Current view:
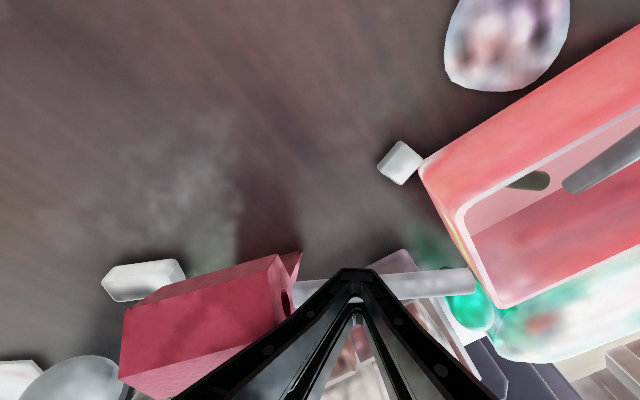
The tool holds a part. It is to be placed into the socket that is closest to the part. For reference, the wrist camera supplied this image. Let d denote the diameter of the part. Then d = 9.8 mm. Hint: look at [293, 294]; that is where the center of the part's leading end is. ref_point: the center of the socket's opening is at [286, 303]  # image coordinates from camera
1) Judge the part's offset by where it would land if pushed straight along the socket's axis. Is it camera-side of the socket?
No.
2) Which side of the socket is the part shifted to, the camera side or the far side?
The far side, 3 mm.
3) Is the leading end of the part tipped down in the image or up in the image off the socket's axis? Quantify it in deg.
Up, 10.3 deg
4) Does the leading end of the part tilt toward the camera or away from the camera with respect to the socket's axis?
Toward
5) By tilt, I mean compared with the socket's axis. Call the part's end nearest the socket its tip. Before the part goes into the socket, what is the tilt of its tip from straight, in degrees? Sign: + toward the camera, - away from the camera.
+4.3°
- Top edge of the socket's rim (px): [283, 288]
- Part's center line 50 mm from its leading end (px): [417, 284]
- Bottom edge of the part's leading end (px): [294, 307]
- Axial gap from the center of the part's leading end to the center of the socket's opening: 3 mm
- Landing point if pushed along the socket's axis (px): [287, 296]
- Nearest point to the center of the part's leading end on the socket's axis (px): [292, 301]
